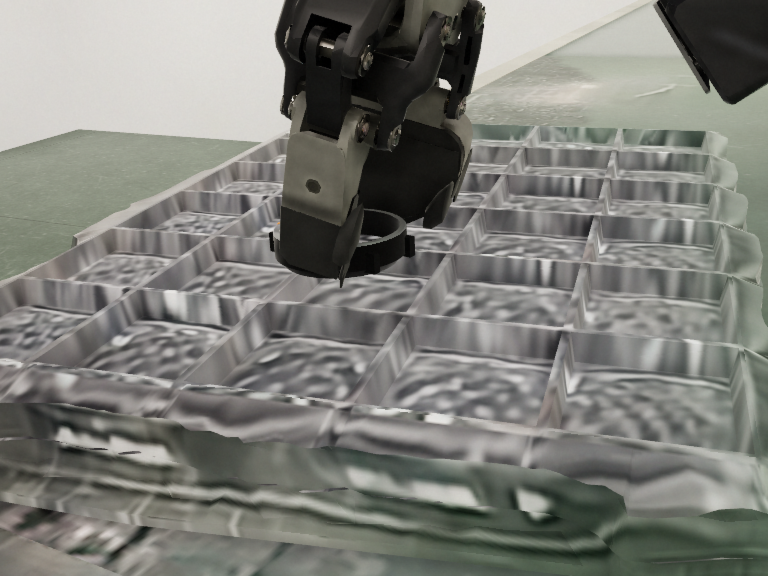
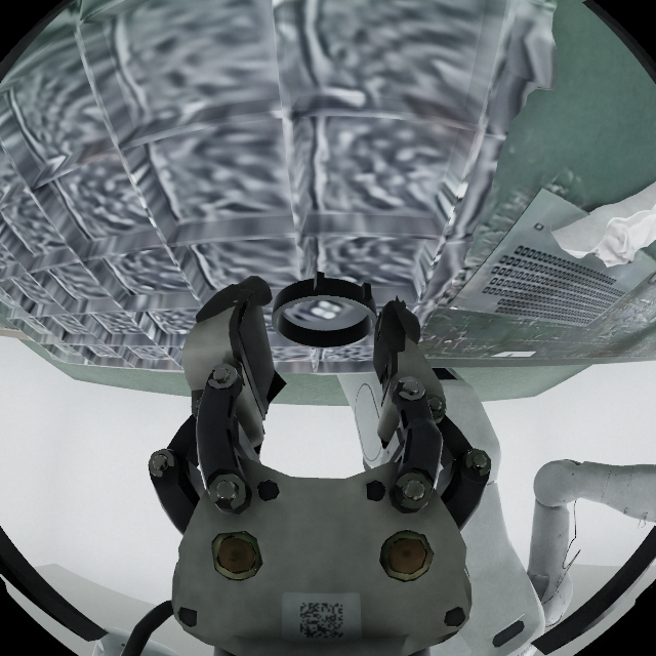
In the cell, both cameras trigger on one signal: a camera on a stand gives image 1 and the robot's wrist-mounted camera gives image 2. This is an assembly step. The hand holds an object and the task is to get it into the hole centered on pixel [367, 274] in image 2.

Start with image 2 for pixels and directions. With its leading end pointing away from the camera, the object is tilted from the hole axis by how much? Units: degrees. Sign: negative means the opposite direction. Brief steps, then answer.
If it were straight, the object would be seen about 56° from end-on
It's seen about 56° from end-on
Its back end leans 56 - 56 = 0°
Answer: 0

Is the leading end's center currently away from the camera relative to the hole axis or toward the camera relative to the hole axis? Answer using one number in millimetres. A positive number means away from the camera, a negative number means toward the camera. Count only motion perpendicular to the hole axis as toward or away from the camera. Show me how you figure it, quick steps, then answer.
Image 2: leading end at (324, 304), hole at (367, 274)
Image 1: leading end at (341, 258), hole at (301, 346)
Let g be the gap along the axis, d the offset away from image 2's camera, and s the offset to the right in image 2
s ≈ -22.3 mm
In image 2 it looks 11.4 mm out along the axis: 0.77 g + 0.64 d + 0.06 s = 11.4
In image 1 it looks 16.6 mm across the axis (right is positive): -0.94 d - 0.33 s = 16.6
Solving: g = 24.7 mm, d = -9.8 mm
Answer: -9.8

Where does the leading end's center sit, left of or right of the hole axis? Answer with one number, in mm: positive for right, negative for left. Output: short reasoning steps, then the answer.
Leading end at (324, 304), hole at (367, 274)
Gap along the axis ≈ 24.7 mm
Pushed straight in, it lands at (324, 264)
Its miss has a component of 42.4 px left
Scale that way ≈ 1.91 px/mm
Offset = 42.4 / 1.91 = 22.2 mm
Answer: -22.2

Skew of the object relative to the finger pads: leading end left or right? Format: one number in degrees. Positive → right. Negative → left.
1
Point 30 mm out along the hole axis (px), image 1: (295, 265)
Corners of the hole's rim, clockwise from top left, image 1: (183, 381), (267, 302), (404, 315), (344, 401)
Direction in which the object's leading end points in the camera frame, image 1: [0.04, 0.93, 0.36]
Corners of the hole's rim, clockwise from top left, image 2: (302, 237), (439, 239), (414, 303), (309, 304)
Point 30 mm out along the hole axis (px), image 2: (372, 322)
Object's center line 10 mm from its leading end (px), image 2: (324, 323)
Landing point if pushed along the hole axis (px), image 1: (345, 321)
